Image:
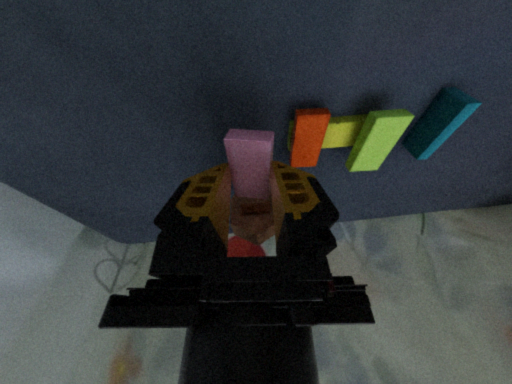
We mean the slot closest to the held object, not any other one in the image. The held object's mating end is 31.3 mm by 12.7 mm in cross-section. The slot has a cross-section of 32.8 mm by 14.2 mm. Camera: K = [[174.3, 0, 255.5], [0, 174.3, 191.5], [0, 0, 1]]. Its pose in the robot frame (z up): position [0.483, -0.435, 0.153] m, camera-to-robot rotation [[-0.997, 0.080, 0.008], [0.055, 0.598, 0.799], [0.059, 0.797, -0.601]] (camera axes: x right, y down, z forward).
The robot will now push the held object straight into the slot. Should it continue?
No. Roll the held object 11.9° anticlockwise, as seen from its rear end. Then slide it straight in.

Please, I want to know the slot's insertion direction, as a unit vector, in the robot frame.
[0.00, 1.00, 0.00]

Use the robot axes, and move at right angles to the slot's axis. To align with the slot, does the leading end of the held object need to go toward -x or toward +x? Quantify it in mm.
0.3 mm -x

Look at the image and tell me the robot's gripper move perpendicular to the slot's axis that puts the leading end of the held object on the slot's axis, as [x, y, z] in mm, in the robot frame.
[-0.3, 0.0, 0.4]

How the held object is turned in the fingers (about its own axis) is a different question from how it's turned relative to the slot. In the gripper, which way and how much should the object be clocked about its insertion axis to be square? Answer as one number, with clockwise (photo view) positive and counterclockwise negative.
-9.4°

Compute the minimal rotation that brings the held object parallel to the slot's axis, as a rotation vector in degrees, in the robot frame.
[-1, 0, 2]

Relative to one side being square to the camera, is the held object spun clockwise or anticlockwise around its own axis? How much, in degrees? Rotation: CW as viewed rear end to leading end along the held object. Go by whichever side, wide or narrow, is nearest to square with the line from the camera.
12.3° clockwise
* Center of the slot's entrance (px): (255, 208)
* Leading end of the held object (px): (253, 193)
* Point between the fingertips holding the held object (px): (250, 167)
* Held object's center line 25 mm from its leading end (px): (252, 174)
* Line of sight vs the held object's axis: 37.4°
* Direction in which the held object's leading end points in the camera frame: [0.03, 0.61, 0.79]
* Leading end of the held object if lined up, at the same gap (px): (253, 193)
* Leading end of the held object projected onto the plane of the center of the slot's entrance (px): (254, 208)
